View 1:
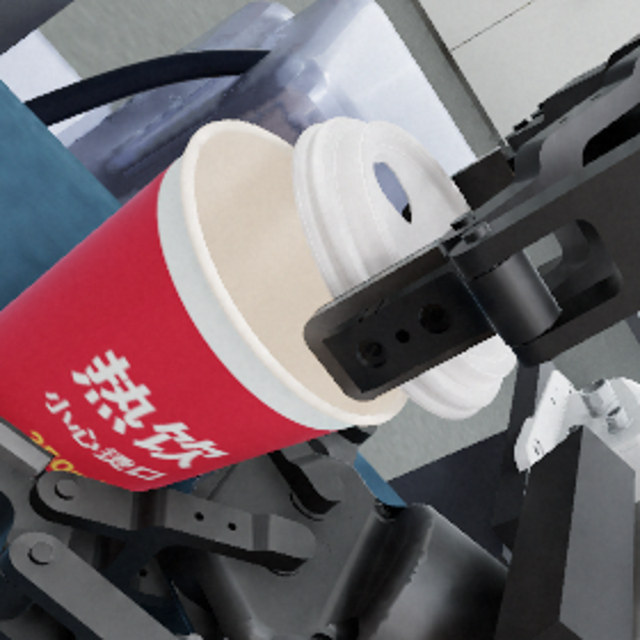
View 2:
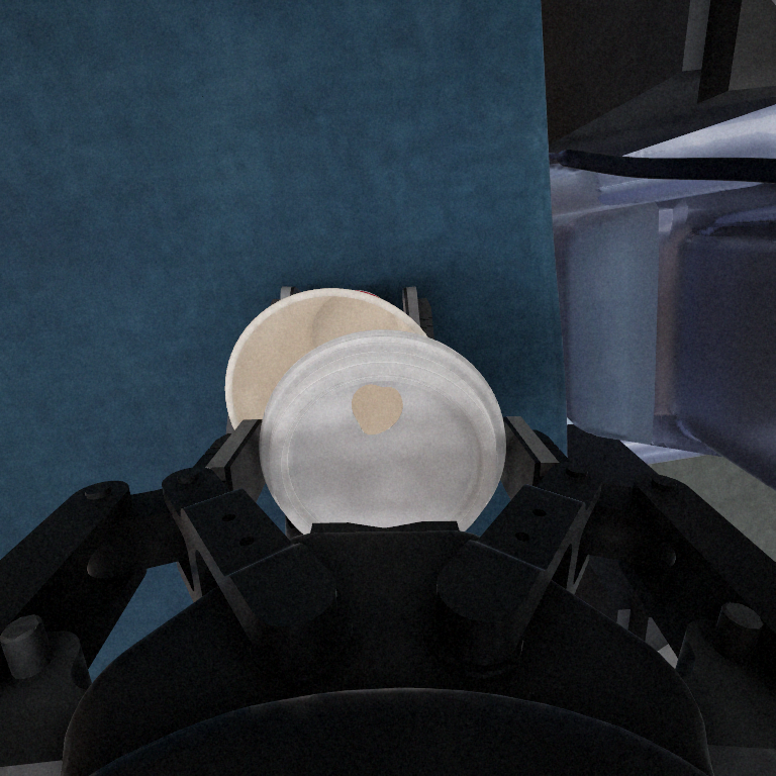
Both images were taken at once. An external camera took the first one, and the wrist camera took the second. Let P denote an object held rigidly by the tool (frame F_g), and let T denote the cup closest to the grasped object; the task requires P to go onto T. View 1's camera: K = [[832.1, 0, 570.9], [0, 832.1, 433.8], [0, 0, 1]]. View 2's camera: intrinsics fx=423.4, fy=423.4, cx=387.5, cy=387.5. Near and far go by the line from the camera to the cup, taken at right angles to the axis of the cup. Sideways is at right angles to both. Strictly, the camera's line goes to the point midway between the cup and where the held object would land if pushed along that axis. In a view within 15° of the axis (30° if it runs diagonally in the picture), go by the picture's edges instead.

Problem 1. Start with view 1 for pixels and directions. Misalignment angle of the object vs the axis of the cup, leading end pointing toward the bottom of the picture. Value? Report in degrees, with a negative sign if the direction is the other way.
0
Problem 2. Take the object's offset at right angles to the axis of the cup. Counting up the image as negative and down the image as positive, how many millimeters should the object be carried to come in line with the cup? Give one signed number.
-9.9 mm
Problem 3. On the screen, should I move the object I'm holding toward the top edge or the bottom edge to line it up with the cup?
top
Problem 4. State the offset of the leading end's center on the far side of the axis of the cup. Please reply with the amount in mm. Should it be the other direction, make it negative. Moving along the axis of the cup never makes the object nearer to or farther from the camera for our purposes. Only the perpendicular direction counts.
18.6
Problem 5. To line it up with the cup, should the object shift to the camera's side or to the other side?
the camera's side
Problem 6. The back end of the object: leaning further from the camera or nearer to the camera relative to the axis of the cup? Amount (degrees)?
1 degree further
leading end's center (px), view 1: (402,274)
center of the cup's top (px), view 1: (318,272)
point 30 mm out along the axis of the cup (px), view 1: (419,217)
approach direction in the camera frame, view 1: [-0.88, 0.37, 0.30]
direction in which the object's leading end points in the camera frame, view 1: [-0.88, 0.37, 0.29]
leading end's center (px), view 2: (383,449)
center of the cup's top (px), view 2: (336,402)
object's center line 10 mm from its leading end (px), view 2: (383,464)
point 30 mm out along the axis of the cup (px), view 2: (324,440)
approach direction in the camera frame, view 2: [-0.01, -0.34, 0.94]
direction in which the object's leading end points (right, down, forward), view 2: [-0.02, -0.34, 0.94]
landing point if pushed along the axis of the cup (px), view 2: (383,434)
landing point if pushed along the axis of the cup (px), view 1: (368,292)
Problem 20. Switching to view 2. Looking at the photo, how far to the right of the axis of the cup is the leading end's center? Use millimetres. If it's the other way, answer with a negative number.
18.5
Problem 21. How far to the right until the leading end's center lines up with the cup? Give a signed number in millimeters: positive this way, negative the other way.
-18.5
